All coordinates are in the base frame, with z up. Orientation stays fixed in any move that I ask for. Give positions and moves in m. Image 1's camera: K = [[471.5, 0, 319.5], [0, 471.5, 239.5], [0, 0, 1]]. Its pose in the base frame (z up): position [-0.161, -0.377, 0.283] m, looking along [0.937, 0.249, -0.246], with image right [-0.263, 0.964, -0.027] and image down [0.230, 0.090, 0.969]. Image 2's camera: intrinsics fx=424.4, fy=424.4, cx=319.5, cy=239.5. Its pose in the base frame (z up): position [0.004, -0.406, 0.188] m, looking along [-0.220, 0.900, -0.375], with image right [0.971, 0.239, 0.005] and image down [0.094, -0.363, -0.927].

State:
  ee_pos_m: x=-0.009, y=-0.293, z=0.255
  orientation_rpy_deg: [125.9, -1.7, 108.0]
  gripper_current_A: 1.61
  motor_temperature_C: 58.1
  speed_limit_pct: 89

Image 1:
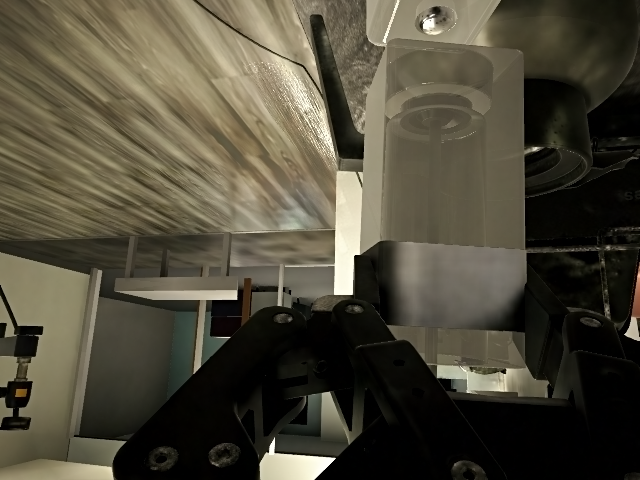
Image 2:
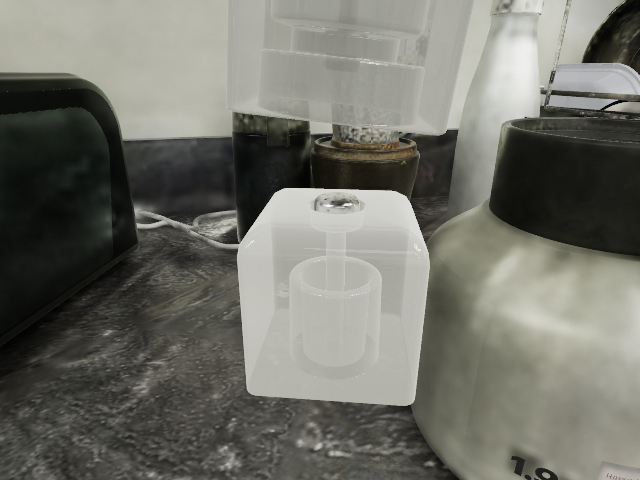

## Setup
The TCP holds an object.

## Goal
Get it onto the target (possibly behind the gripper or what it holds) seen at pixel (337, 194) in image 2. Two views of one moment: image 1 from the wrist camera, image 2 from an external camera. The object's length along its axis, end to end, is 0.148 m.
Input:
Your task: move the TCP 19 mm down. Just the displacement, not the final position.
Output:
x=0.000, y=0.000, z=-0.019

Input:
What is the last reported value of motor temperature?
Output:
58.1 C
